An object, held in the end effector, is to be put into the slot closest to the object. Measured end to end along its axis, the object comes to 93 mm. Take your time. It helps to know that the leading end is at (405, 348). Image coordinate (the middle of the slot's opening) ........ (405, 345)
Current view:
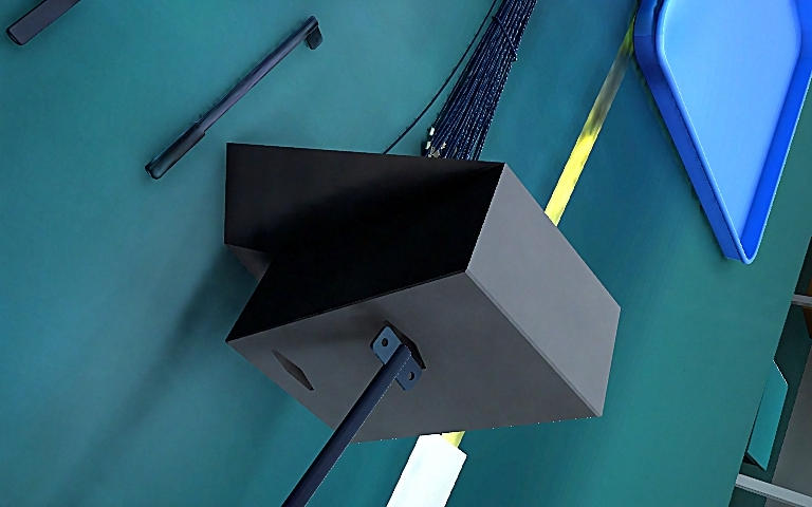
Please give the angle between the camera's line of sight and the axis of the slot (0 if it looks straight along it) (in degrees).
58.5
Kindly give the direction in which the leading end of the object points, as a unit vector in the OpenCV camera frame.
[0.53, -0.69, 0.50]
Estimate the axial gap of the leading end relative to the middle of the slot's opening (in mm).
5.4
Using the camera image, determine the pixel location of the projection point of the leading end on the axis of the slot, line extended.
(399, 361)
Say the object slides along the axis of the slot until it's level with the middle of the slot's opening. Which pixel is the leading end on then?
(411, 332)
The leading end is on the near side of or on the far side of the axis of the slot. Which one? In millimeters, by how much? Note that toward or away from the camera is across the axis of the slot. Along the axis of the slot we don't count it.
7.2 mm to the near side
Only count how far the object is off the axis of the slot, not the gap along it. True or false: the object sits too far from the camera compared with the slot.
False
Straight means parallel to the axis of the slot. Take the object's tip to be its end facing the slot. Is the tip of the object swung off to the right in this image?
Yes.
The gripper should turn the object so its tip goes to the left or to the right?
So the tip goes to the left.
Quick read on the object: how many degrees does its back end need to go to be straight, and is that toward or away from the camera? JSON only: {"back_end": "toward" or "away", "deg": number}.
{"back_end": "toward", "deg": 6.9}
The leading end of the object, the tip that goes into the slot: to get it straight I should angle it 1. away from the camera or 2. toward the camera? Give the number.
1
